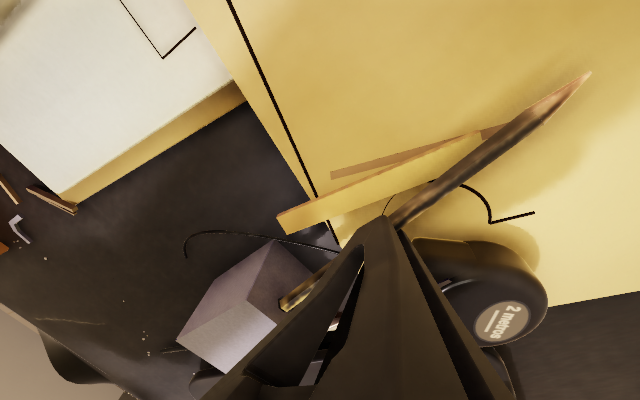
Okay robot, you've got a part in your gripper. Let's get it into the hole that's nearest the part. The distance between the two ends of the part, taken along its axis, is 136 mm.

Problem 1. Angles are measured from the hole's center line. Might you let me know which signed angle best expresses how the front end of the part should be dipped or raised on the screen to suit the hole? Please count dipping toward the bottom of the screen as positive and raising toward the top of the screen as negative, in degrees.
-7.1°

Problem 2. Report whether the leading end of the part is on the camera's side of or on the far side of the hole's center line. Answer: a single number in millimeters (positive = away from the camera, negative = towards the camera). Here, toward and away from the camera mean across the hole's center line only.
-1

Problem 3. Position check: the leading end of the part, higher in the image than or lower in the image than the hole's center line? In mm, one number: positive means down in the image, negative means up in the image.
1

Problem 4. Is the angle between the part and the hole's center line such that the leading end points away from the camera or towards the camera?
Away

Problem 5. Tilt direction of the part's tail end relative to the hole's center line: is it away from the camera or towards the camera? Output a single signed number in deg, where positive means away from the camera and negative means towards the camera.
-3.1
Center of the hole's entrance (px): (283, 304)
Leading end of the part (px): (285, 304)
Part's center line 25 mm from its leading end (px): (318, 279)
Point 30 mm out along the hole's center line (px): (329, 280)
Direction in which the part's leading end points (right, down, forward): [-0.65, 0.62, 0.44]
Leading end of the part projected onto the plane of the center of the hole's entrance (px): (283, 305)
